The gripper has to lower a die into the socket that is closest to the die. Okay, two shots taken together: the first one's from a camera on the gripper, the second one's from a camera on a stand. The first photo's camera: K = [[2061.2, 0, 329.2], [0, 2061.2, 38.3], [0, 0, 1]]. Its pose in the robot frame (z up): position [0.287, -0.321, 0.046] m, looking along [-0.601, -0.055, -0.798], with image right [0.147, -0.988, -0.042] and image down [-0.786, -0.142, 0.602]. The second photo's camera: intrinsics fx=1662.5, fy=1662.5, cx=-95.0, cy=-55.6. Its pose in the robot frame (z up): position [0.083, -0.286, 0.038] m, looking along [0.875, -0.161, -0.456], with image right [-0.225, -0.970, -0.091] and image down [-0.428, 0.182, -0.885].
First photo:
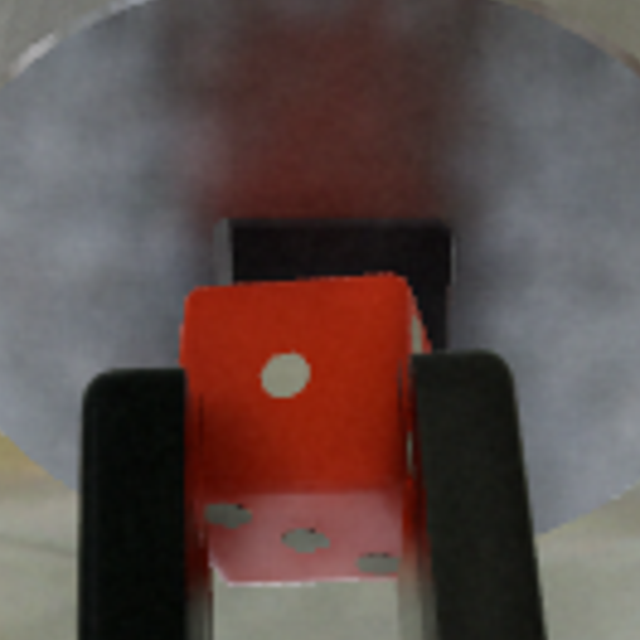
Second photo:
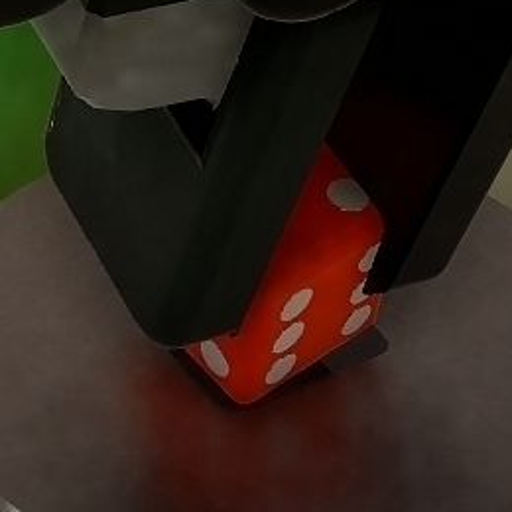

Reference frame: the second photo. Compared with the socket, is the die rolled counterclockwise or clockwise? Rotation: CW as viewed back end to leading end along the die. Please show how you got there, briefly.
Across its leading end, its midline runs from (185, 245) to (311, 370)
Matched to the socket, that would run from (198, 239) to (297, 377)
So it's rolled about 10° counterclockwise
Answer: Counterclockwise
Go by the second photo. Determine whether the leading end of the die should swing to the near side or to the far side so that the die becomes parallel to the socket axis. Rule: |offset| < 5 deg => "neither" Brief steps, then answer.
If it were straight, the die would be seen about 50° from end-on
It's seen about 38° from end-on
Its back end leans 50 - 38 = 12° to the near side, so its leading end points to the far side
Answer: Near side
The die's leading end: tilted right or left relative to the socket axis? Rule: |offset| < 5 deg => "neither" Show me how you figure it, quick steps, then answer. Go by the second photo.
Leading end at (246, 305)
10 mm back along its center line: (262, 229)
If it were straight, that would be at (246, 208)
The difference has a component of 15.7 px right
At about 12.73 px/mm, that's 15.7 / 12.73 = 1.2 mm
Its back end leans asin(1.2 / 10) = 7° that way, so its leading end points left
Answer: Left
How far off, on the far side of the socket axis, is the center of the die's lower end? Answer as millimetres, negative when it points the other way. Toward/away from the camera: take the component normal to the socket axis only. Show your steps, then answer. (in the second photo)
The second photo: leading end at (246, 305), socket at (255, 322)
The first photo: leading end at (318, 330), socket at (334, 305)
Let g be the gap along the axis, d the offset away from the second photo's camera, and s the offset to the right in the second photo
s ≈ -0.8 mm
In the second photo it looks 1.3 mm out along the axis: 0.76 g + 0.65 d = 1.3
In the first photo it looks 1.8 mm out along the axis: 0.7 g - 0.62 d + 0.36 s = 1.8
Solving: g = 2.3 mm, d = -0.7 mm
Answer: -0.7
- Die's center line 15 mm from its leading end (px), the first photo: (305, 533)
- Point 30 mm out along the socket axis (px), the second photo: (257, 14)
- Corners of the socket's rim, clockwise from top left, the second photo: (121, 297), (282, 239), (397, 348), (224, 416)
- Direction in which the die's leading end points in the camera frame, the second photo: [0.01, 0.75, 0.66]
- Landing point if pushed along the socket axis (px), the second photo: (246, 327)
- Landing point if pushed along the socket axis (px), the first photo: (320, 307)
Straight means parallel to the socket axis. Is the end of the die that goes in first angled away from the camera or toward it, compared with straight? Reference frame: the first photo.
toward
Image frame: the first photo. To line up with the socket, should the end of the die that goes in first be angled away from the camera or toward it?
away
